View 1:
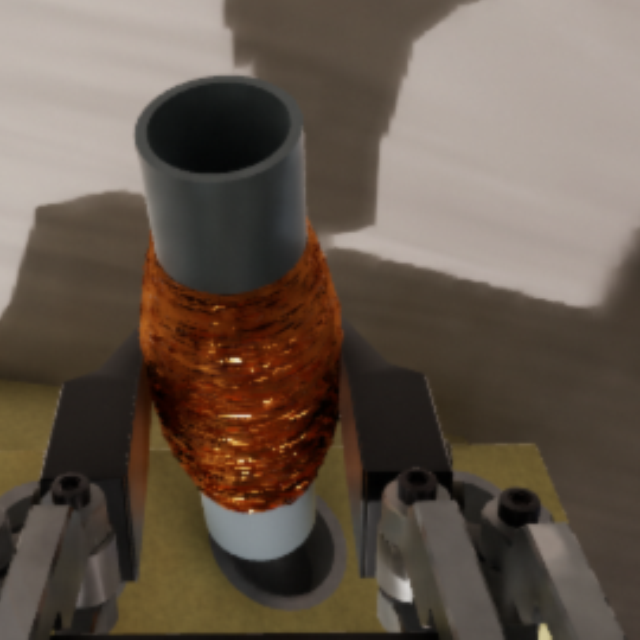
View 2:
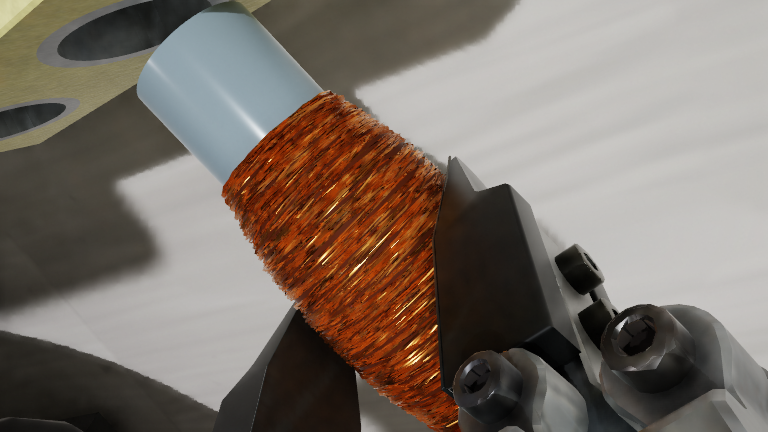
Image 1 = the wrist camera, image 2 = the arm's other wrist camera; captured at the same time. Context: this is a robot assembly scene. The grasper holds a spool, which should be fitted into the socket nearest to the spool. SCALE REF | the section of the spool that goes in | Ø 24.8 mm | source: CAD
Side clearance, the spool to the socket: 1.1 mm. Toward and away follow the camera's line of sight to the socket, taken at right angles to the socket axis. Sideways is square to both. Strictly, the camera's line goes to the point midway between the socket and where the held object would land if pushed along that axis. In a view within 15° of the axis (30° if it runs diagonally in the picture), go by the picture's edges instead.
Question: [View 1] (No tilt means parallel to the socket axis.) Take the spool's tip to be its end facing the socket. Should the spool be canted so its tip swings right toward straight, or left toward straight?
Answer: Left
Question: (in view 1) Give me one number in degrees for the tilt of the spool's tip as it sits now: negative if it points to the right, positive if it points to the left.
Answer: -19°
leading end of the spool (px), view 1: (260, 509)
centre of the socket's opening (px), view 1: (278, 539)
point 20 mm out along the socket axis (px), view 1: (310, 498)
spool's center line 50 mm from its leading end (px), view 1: (245, 371)
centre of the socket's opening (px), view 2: (138, 30)
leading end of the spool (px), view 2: (194, 54)
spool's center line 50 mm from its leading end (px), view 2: (385, 257)
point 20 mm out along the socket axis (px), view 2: (185, 137)
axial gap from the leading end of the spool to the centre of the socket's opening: 7 mm
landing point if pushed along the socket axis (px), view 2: (177, 15)
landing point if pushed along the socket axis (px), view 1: (250, 524)
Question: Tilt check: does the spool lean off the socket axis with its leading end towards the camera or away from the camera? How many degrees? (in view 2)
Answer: away, 11 degrees
